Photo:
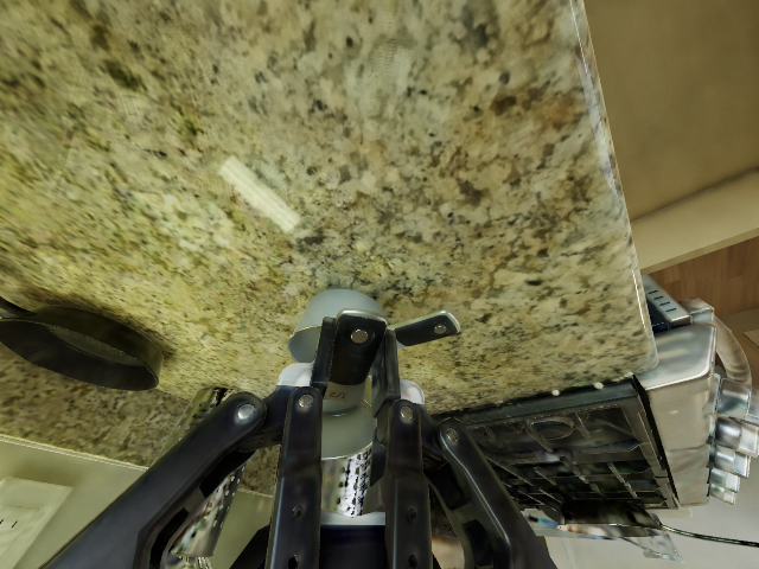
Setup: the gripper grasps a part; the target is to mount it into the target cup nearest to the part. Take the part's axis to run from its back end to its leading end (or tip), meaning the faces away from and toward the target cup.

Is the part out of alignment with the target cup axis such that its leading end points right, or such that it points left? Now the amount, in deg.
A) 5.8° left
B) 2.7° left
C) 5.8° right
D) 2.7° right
A
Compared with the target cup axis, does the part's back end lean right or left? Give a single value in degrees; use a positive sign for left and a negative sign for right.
-5.8
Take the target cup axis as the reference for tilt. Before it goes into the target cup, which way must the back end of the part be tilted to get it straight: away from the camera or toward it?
The back end must be tilted 14.5° away from the camera.
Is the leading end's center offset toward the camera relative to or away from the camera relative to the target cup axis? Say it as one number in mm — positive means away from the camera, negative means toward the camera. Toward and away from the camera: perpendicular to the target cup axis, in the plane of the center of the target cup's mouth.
0.8
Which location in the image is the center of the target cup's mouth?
(337, 356)
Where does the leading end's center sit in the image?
(330, 388)
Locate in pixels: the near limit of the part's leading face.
(335, 359)
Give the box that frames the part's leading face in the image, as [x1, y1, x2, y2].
[286, 358, 372, 414]
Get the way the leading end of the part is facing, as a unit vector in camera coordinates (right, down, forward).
[-0.08, -0.51, 0.86]
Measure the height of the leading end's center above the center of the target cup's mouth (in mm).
28.1 mm
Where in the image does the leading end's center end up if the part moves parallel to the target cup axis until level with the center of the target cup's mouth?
(337, 356)
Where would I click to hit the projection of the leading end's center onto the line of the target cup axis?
(330, 388)
